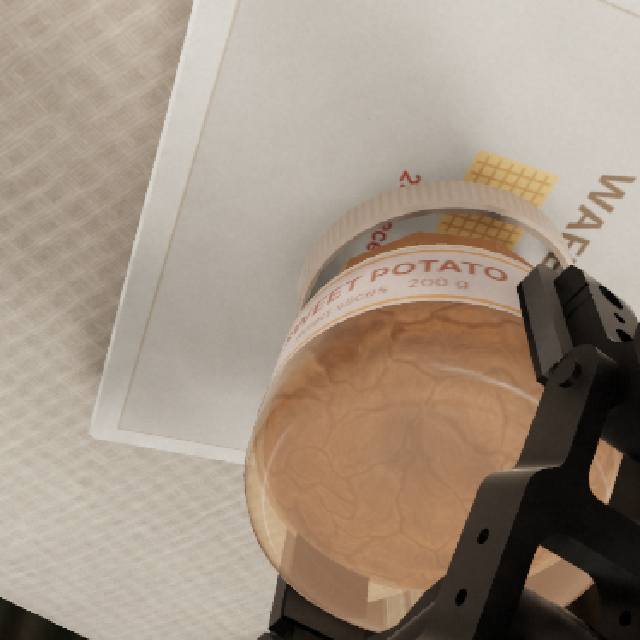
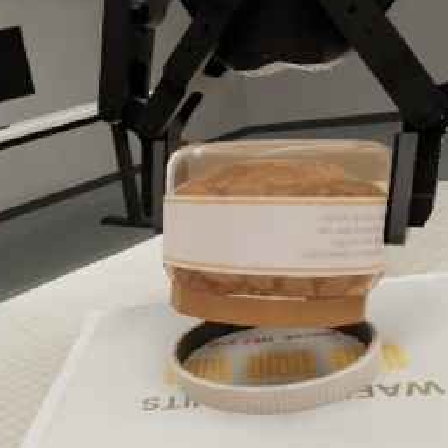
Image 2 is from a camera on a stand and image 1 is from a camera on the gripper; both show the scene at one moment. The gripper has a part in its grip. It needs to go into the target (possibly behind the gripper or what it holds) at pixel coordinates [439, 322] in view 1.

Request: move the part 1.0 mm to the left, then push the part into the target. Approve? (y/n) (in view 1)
No. That move goes the wrong way. Swing the part's tail end 6° to the right and 15° away from the viewer, pivoting on its leading end. Shift the part 1.0 mm to the right. Then guide it straight in.
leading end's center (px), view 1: (440, 357)
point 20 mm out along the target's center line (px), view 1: (446, 373)
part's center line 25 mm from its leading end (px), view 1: (437, 411)
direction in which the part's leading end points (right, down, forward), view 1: [0.09, -0.50, 0.86]
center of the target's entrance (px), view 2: (269, 340)
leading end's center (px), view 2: (264, 309)
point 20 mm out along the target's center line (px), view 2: (264, 296)
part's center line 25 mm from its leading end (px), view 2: (269, 247)
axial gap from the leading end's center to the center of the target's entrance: 14.0 mm
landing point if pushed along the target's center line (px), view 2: (267, 339)
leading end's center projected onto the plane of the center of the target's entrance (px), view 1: (435, 322)
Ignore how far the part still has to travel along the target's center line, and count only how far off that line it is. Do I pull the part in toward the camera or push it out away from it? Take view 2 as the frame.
Pull it in toward the camera, 0.9 mm.
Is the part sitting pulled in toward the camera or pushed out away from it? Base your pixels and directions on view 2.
Pushed out away from the camera, 0.9 mm.
